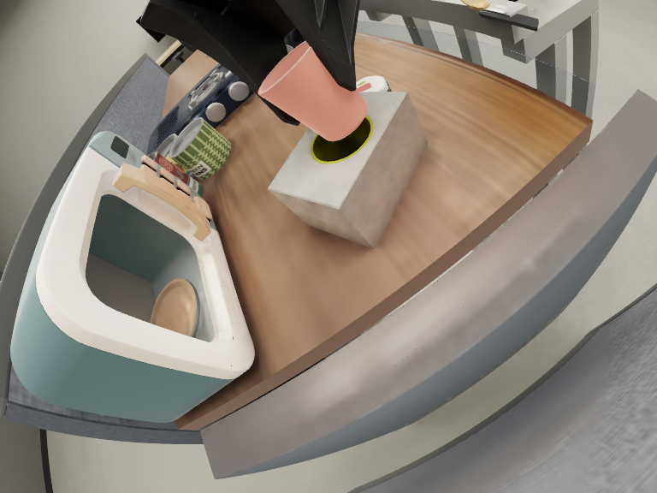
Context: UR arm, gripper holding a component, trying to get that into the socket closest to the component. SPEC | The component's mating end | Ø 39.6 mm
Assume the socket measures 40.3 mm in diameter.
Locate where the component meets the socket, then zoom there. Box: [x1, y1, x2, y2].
[270, 30, 430, 190]
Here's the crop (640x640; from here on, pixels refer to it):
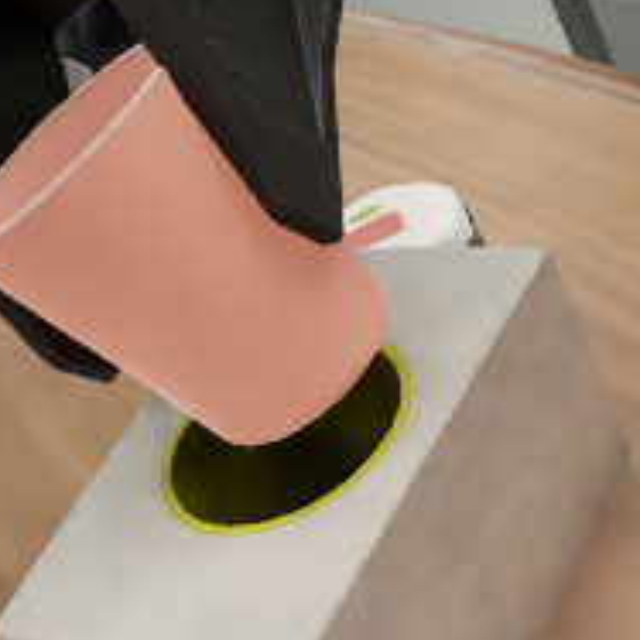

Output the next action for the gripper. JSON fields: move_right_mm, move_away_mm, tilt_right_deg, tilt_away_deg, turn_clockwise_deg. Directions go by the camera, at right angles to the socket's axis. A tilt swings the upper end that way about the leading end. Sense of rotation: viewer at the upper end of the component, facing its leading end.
{"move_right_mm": -8.5, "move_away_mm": 0.3, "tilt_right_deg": 10, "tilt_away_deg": -9, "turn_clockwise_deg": 0}
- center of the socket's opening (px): (281, 426)
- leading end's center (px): (308, 368)
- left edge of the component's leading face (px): (230, 439)
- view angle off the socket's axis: 54.1°
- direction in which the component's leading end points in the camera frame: [0.66, 0.43, 0.61]
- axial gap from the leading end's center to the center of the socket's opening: 6.7 mm
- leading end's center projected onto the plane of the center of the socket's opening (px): (328, 398)
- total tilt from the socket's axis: 13.5°
